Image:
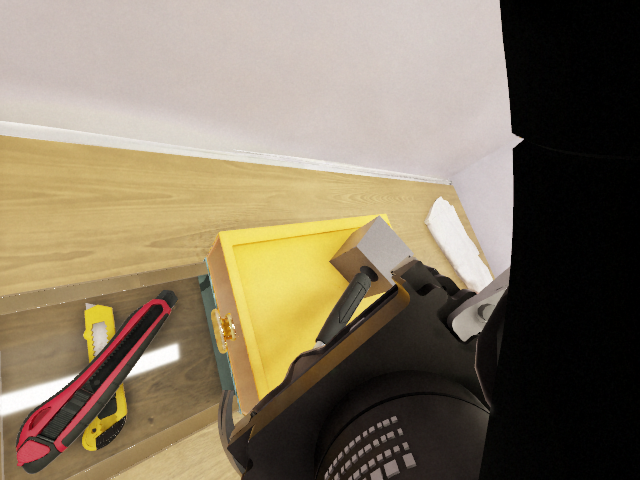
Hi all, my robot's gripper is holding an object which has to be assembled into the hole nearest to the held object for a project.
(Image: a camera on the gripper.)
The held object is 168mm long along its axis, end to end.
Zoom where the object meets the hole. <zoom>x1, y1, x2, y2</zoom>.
<zoom>300, 240, 400, 340</zoom>
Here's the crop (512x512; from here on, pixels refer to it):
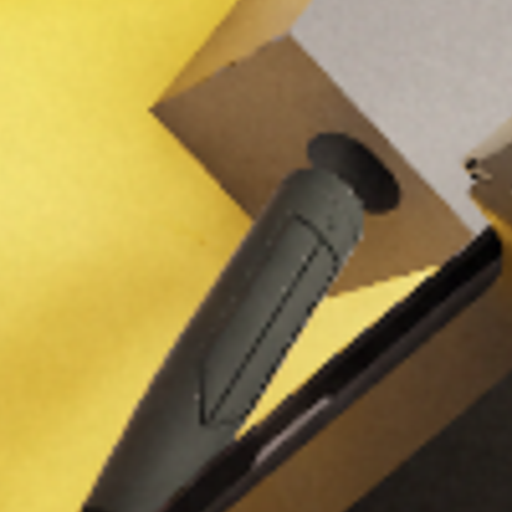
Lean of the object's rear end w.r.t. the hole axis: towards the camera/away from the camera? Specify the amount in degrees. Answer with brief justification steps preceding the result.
If it were straight, the object would be seen about 53° from end-on
It's seen about 46° from end-on
Its rear end leans 53 - 46 = 7° towards the camera, so its leading end points away from the camera
Answer: towards, 7 degrees
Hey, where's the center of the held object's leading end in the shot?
[327, 199]
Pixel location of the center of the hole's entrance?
[353, 173]
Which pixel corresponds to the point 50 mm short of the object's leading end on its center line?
[209, 381]
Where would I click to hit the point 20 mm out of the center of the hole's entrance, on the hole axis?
[309, 244]
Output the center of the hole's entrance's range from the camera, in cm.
26.0 cm
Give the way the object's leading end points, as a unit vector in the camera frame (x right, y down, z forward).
[0.52, -0.50, 0.70]
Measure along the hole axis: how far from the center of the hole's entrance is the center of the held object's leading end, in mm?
8.7 mm
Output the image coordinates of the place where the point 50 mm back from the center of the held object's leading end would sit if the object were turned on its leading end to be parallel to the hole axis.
[202, 398]
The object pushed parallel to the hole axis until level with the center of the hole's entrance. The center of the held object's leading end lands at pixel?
[346, 169]
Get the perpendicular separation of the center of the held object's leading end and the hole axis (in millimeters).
1.6 mm
